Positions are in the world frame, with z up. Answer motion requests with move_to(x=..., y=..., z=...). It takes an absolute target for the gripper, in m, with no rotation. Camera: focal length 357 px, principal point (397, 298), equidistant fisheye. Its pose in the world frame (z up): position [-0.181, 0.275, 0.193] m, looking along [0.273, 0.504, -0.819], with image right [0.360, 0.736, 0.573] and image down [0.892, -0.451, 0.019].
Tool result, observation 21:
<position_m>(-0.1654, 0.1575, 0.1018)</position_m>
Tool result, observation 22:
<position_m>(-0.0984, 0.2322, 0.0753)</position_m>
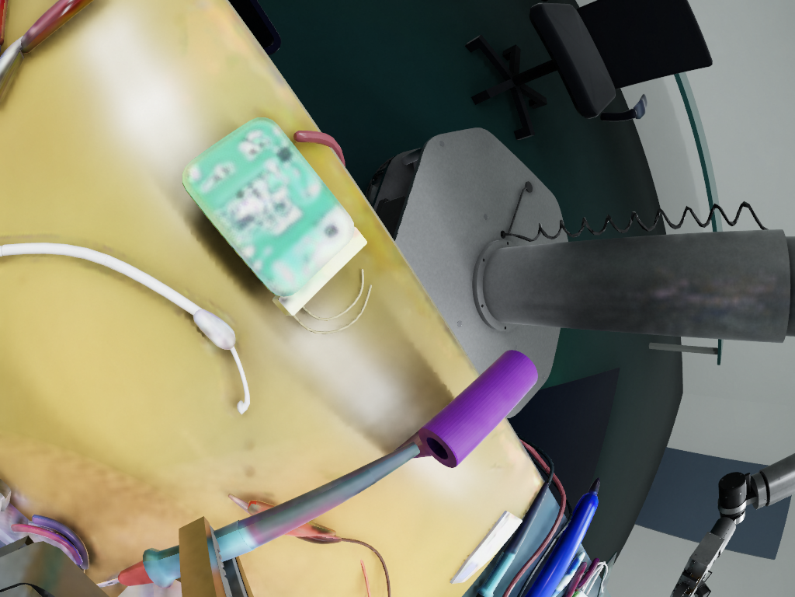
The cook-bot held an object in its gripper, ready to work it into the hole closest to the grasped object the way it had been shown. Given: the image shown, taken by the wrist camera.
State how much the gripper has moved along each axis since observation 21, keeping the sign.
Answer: (0.0670, 0.0747, -0.0265)
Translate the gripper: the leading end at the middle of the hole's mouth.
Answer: move_to(x=-0.0975, y=0.2363, z=0.0826)
